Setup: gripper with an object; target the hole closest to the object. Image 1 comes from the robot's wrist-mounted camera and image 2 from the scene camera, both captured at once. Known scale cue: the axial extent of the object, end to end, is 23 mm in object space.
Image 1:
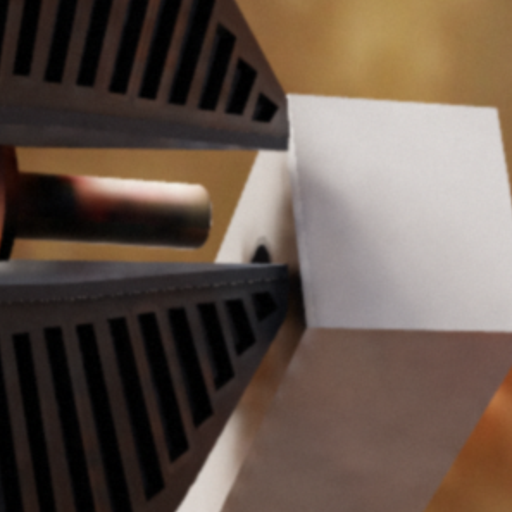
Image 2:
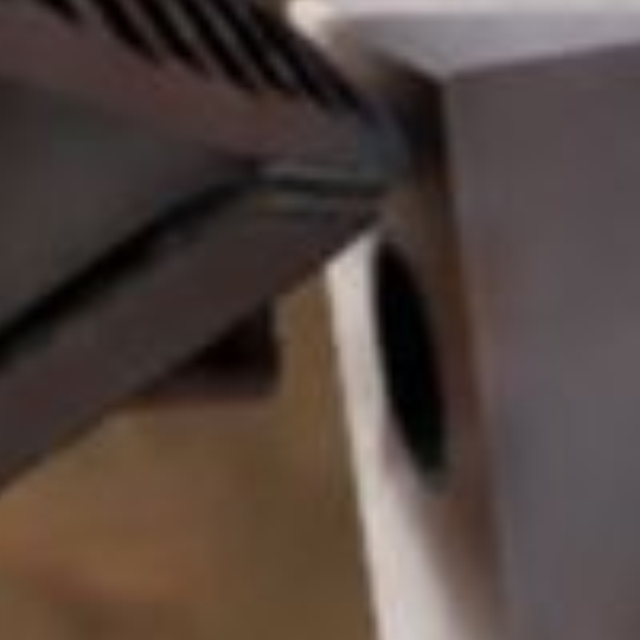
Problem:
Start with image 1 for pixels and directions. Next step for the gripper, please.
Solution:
Tilt the object's rear end 8° farther from the camera, pivoting on its leading end. Move the object 7 mm down in the image and 5 mm closer to the camera. Then slide it straight in.
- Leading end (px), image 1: (203,217)
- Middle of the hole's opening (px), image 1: (258,300)
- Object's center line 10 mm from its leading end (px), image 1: (84,212)
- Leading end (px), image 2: (265,339)
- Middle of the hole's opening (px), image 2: (407,360)
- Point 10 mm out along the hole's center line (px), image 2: (166,406)
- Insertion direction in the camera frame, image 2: [0.89, -0.21, 0.40]
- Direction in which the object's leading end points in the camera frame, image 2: [0.86, -0.11, 0.50]
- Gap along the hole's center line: 4 mm
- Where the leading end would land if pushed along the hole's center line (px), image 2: (354,322)
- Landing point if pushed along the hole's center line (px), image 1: (249,219)
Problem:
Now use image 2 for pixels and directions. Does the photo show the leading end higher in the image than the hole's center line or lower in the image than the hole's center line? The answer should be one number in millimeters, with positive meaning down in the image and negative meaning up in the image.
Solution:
-2
